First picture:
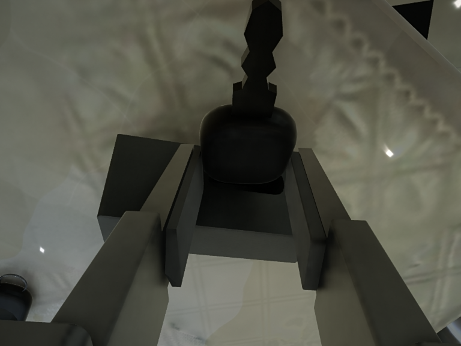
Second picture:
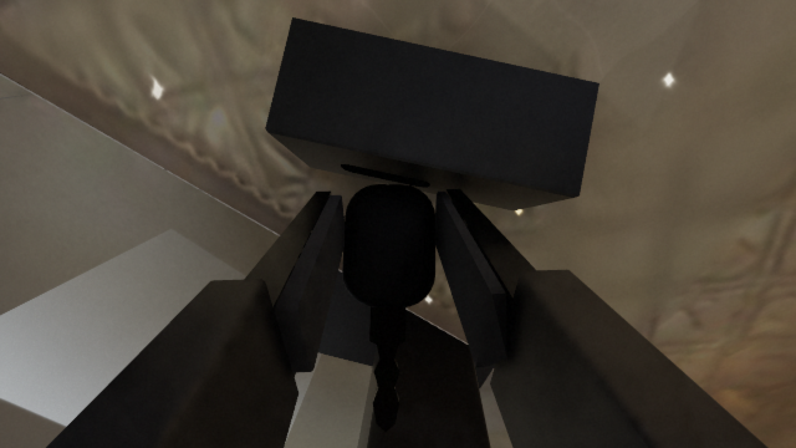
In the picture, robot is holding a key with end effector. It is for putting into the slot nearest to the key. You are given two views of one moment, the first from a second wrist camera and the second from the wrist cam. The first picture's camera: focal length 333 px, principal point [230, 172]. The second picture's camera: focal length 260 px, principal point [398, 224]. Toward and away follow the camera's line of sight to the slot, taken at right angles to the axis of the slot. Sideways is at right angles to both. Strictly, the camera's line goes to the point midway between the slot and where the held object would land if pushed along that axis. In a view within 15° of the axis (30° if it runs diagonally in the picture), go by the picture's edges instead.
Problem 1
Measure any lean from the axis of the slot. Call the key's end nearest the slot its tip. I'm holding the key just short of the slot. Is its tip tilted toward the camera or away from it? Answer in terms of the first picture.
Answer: Away from the camera.

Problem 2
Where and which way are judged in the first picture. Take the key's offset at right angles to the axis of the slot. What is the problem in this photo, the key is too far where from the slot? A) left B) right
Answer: A

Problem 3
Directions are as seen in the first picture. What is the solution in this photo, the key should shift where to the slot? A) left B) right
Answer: B

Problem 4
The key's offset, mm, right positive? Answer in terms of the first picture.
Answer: -2 mm

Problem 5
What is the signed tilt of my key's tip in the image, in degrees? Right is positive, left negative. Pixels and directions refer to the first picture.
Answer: 7.7°

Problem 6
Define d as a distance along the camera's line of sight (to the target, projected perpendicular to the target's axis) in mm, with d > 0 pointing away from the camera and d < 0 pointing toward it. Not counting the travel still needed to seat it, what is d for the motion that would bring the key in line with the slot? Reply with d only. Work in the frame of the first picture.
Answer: 1
